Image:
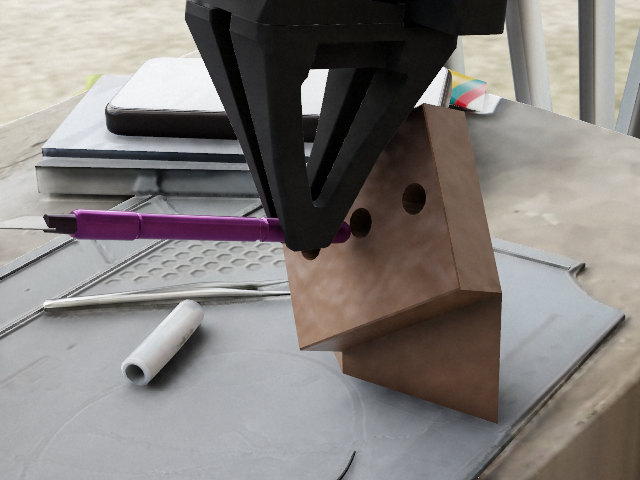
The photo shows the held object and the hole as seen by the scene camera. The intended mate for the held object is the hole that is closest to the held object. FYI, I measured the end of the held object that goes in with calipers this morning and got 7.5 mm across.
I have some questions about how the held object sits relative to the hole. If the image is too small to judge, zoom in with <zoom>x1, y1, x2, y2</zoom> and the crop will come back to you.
<zoom>310, 190, 410, 290</zoom>
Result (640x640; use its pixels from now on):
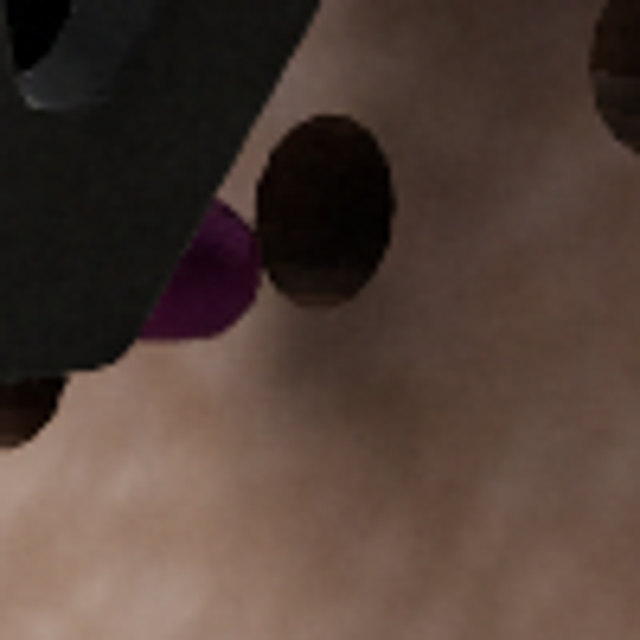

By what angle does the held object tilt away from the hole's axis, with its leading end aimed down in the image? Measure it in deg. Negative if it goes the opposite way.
-4

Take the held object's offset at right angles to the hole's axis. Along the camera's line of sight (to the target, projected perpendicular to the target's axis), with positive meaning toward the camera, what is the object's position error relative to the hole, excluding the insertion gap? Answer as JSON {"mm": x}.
{"mm": -3.0}

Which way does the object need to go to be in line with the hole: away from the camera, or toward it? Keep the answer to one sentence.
It needs to go toward the camera.

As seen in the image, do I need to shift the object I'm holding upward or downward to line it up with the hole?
upward

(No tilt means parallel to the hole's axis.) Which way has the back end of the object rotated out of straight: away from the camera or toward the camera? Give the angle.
Away from the camera, 9°

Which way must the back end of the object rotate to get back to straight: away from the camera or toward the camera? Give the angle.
Toward the camera, 9°

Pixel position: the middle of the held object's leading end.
(231, 268)

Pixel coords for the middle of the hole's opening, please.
(323, 211)

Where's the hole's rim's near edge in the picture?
(394, 219)

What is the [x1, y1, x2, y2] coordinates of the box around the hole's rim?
[253, 114, 393, 309]

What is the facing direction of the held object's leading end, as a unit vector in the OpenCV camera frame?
[0.82, 0.02, 0.57]

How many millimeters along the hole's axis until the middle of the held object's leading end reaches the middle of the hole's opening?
2.9 mm

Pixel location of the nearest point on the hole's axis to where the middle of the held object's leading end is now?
(282, 206)

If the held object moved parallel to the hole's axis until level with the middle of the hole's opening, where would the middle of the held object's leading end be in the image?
(272, 273)

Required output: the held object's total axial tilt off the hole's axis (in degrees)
10°
